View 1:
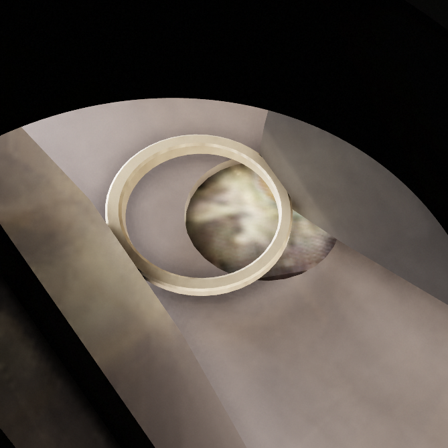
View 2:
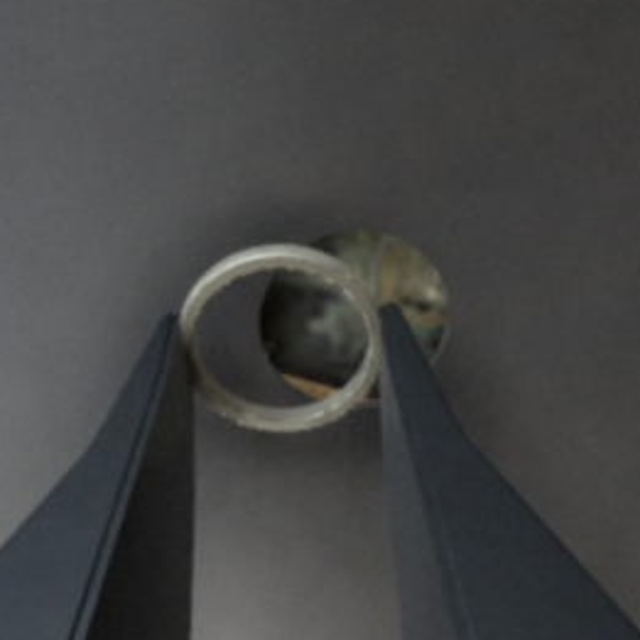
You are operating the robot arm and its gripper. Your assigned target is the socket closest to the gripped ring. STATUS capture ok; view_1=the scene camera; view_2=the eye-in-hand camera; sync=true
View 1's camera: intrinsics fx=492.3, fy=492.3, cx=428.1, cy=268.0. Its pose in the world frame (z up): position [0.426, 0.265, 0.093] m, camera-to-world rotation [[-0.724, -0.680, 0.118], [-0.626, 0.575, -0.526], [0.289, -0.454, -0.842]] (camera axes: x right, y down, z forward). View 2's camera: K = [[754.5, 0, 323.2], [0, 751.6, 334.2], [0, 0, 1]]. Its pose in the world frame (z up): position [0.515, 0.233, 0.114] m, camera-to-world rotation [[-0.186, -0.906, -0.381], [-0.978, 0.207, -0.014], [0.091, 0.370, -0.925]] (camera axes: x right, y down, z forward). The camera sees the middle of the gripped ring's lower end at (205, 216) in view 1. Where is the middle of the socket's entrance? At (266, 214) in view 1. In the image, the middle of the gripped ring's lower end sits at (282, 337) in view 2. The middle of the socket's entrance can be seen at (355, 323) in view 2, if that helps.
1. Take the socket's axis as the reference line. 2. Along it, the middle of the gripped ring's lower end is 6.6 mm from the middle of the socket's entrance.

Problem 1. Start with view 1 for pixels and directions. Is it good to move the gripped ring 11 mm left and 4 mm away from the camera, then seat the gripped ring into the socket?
No. That move goes the wrong way. Swing the gripped ring's tail end 9° away from the camera, pivoting on its leading end. Move the gripped ring 11 mm right and 4 mm away from the camera. Then push it straight in.
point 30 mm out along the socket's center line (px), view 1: (268, 107)
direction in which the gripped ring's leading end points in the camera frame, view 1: [-0.32, 0.31, 0.90]
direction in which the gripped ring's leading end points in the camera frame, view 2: [-0.02, -0.50, 0.87]
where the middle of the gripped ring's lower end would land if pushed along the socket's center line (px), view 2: (281, 322)
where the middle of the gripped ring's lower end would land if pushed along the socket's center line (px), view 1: (209, 234)
